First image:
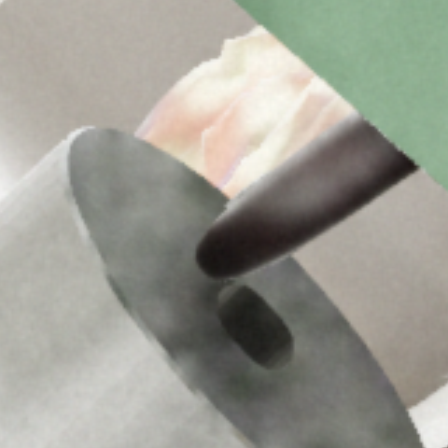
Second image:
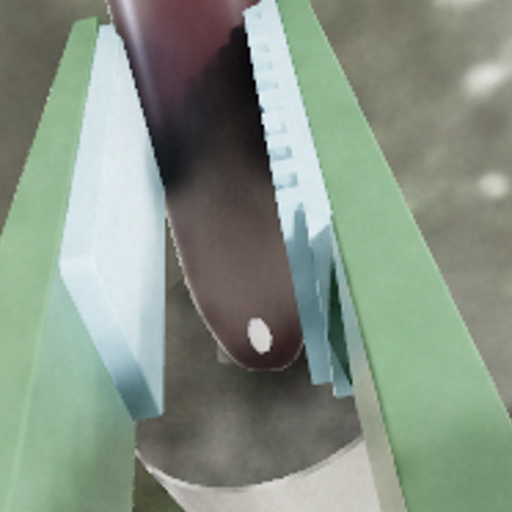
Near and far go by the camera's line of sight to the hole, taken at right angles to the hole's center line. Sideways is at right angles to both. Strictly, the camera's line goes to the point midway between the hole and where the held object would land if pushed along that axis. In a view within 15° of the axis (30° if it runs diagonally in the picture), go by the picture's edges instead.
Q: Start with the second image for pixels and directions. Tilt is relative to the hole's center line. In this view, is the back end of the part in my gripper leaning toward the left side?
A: No
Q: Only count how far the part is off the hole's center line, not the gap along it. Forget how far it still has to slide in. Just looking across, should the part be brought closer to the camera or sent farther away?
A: farther away
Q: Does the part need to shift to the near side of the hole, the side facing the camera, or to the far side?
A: far
